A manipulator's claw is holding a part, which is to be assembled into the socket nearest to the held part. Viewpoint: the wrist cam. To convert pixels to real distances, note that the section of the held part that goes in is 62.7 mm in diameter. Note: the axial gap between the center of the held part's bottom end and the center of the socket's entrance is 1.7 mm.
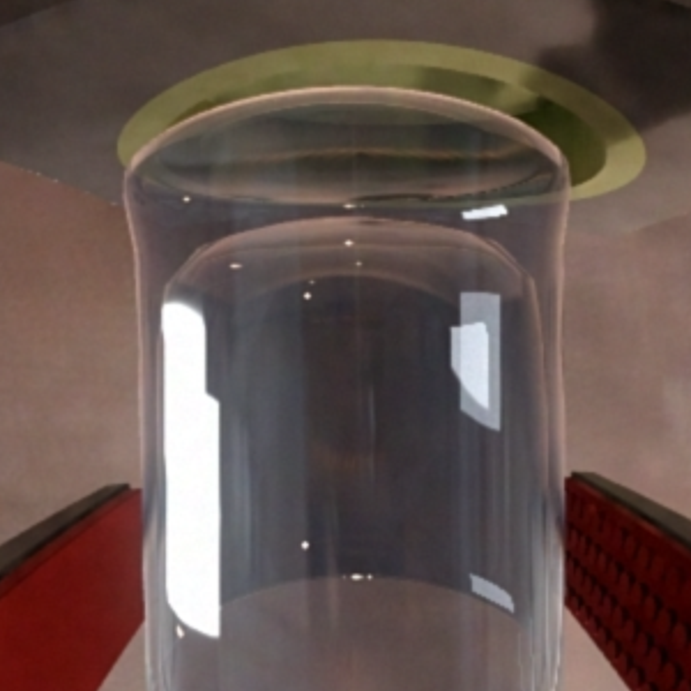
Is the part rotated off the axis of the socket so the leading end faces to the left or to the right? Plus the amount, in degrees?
Left, 1°
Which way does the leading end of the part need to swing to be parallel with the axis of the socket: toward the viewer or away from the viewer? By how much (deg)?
Away, 1°
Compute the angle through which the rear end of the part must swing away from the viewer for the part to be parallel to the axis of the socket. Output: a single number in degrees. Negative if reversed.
-1
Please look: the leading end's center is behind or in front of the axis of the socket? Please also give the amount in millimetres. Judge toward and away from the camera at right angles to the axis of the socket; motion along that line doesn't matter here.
In front, 0.9 mm
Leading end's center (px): (346, 162)
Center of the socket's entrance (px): (381, 154)
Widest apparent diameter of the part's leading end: 439 px
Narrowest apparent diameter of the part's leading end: 126 px
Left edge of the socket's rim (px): (167, 169)
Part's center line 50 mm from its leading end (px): (352, 476)
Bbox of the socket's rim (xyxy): [158, 63, 606, 202]
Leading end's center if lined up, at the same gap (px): (381, 164)
